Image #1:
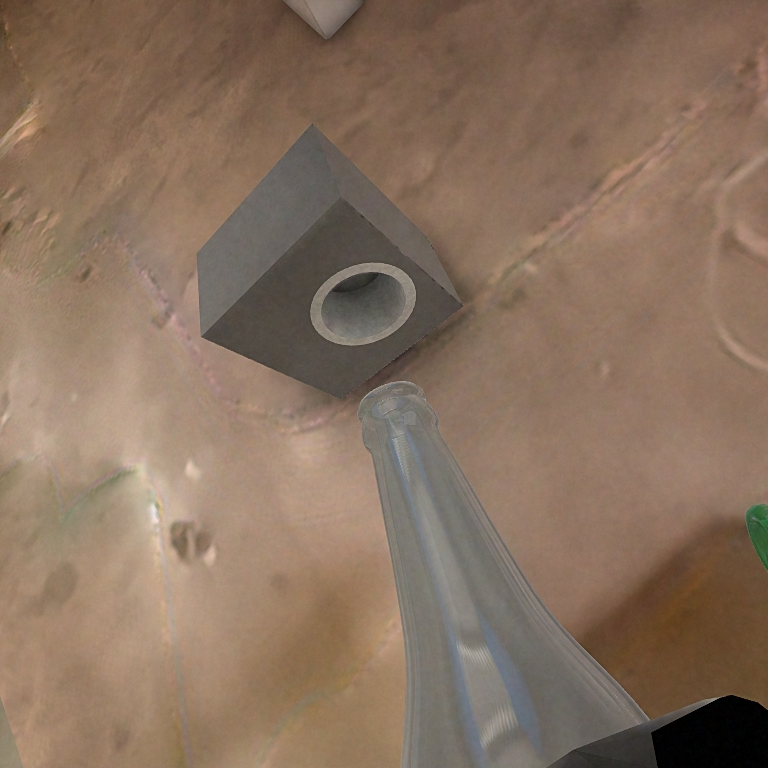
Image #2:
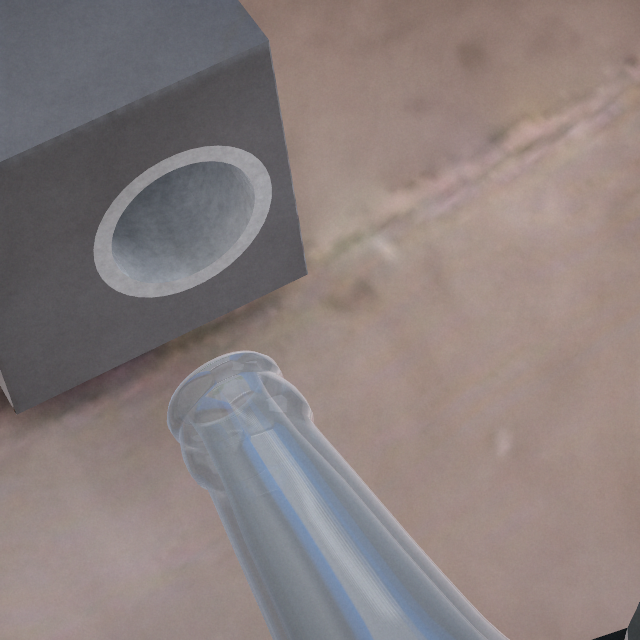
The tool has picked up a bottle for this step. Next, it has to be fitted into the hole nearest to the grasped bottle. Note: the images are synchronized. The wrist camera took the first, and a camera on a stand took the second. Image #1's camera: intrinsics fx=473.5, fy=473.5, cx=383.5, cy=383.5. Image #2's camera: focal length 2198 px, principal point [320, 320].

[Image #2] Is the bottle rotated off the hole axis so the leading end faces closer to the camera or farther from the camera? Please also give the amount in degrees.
Closer, 3 degrees
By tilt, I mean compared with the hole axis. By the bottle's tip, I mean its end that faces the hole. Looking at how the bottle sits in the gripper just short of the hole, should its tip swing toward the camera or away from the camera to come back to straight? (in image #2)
Its tip should swing 3° away from the camera.
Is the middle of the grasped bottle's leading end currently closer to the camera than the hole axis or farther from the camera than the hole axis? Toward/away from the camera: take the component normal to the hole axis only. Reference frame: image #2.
Farther
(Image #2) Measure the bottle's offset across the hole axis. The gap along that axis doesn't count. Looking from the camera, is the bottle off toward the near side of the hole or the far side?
Far side
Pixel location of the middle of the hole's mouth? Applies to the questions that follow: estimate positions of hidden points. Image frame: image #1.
[364, 307]
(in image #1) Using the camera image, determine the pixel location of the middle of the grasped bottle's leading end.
[389, 400]
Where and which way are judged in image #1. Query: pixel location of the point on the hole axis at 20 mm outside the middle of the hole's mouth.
[376, 342]
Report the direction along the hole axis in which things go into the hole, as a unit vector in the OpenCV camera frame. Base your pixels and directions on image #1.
[-0.26, -0.77, 0.59]
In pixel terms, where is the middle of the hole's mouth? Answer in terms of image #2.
[184, 223]
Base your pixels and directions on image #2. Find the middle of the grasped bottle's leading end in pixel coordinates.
[219, 390]
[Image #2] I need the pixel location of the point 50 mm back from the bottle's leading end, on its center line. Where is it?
[328, 565]
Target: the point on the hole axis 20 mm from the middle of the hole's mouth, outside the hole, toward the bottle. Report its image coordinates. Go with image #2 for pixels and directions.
[224, 282]
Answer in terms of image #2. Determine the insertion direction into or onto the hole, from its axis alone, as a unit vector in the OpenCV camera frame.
[-0.47, -0.67, 0.58]
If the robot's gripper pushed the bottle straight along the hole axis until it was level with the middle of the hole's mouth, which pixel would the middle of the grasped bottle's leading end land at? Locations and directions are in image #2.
[150, 284]
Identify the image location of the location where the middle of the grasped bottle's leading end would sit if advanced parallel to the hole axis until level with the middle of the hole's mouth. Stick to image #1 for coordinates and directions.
[367, 337]
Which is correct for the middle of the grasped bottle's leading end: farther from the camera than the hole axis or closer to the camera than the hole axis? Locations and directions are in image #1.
Farther
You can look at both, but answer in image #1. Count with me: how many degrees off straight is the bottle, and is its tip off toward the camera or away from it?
3 degrees, toward the camera.
